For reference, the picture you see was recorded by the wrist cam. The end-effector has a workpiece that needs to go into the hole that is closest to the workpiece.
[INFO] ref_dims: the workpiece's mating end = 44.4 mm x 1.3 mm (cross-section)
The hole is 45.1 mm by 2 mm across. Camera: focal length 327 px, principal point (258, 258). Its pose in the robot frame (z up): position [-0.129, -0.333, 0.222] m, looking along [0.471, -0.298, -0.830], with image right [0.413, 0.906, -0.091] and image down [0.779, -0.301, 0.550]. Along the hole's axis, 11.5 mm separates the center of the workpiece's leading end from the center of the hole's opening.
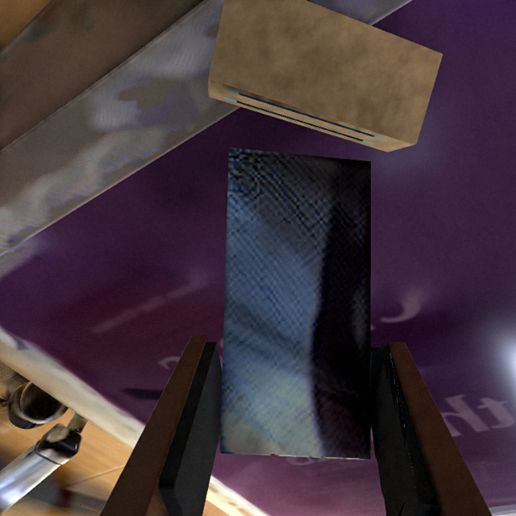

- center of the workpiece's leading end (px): (300, 153)
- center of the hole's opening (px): (309, 115)
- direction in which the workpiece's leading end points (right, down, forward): [0.04, -0.99, 0.16]
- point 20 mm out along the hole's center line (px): (293, 180)
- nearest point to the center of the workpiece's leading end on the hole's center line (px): (299, 153)
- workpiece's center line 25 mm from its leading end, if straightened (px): (280, 231)
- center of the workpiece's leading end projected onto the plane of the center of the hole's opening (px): (310, 115)
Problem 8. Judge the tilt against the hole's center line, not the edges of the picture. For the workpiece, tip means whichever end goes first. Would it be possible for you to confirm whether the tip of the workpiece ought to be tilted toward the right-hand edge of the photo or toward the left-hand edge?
It ought to be tilted toward the right-hand edge.
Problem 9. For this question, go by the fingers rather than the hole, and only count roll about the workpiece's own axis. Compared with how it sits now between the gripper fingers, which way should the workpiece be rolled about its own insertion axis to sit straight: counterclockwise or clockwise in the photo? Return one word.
counterclockwise
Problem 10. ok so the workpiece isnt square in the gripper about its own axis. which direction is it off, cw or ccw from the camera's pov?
cw
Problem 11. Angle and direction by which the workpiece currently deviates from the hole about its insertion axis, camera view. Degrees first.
8° counterclockwise
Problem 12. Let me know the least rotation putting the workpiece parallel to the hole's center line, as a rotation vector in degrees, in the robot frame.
[14, 11, -10]
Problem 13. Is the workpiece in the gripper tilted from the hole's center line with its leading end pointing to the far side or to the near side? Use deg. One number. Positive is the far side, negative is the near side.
16
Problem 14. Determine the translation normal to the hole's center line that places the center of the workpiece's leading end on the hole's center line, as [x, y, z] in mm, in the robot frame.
[0.2, -0.3, -0.6]
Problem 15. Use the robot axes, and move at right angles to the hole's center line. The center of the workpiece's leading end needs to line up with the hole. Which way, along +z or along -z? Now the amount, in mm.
-z, 1 mm
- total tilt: 20 degrees
